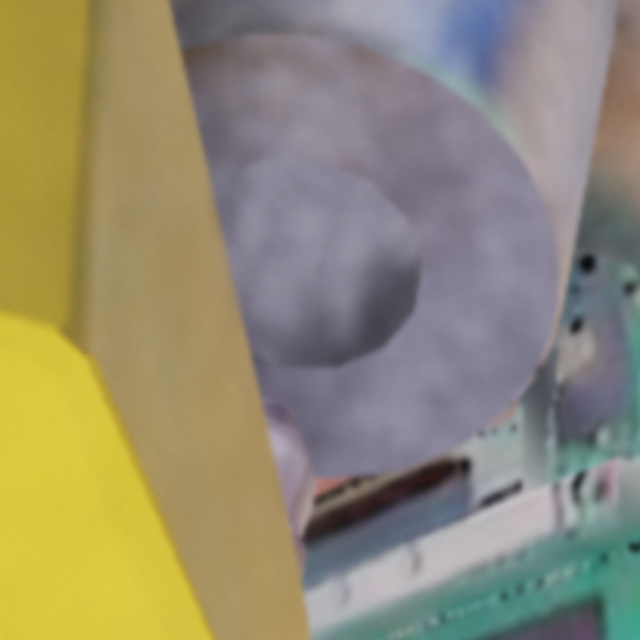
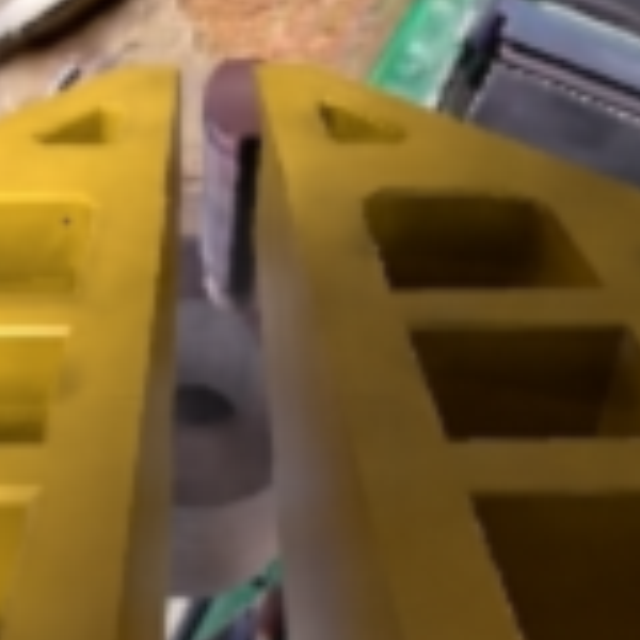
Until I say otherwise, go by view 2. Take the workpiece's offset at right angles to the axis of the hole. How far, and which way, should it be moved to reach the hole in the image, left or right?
3.4 mm left
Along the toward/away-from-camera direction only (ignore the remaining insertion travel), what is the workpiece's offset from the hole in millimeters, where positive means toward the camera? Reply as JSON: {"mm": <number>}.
{"mm": -2.6}
